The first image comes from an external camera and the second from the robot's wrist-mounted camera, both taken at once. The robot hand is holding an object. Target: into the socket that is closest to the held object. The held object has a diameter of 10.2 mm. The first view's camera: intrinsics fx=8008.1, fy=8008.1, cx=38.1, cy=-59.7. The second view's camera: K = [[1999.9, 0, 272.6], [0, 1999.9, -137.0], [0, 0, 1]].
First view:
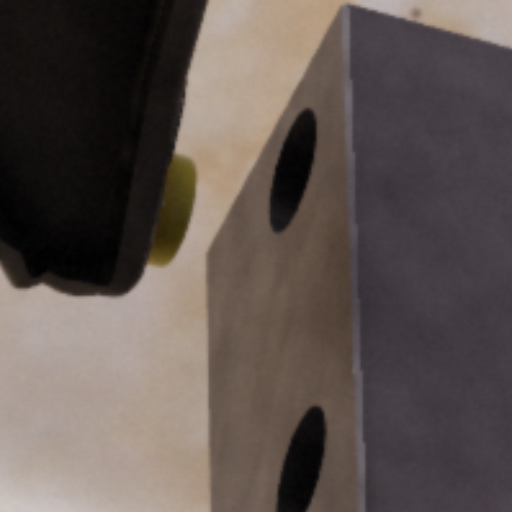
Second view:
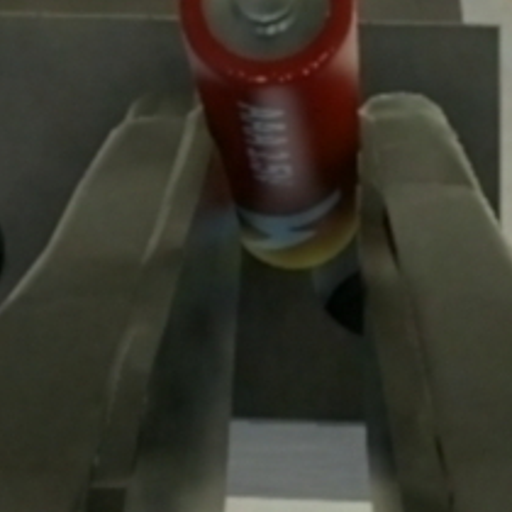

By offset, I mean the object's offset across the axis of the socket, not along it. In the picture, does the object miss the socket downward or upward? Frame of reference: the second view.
It misses upward in the picture.

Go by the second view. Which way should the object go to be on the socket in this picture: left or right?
right

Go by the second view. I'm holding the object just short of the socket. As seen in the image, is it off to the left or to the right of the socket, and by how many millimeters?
To the left, 6.6 mm
